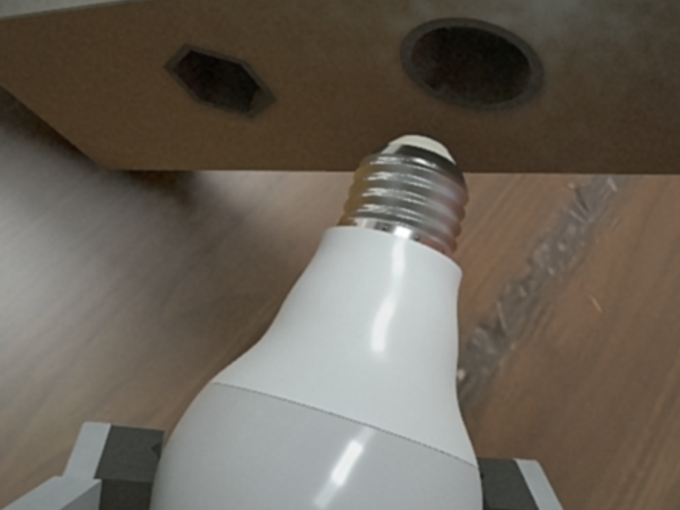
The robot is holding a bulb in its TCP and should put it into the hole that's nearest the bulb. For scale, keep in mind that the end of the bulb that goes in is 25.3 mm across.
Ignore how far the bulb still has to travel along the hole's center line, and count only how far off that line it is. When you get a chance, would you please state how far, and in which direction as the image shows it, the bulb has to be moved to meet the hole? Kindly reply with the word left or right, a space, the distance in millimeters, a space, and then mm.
right 5 mm

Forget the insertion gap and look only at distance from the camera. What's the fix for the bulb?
Move it toward the camera.

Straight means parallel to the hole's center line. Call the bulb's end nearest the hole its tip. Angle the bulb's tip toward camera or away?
away

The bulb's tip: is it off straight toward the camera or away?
Toward, by 6°.

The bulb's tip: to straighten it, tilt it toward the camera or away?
Away, by 6°.
